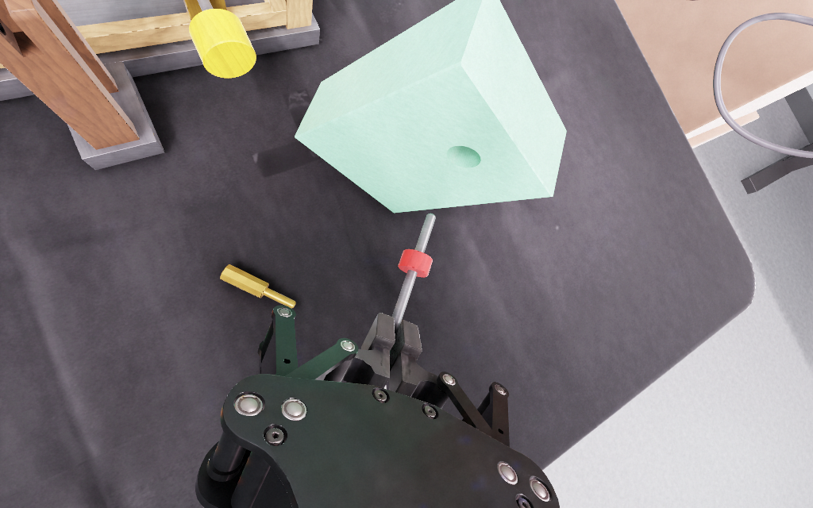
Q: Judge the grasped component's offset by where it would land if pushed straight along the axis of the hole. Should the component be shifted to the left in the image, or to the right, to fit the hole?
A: It should be shifted to the right.

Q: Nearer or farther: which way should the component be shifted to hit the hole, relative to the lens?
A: Nearer

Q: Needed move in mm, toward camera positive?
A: 4.6 mm

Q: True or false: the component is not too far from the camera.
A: False
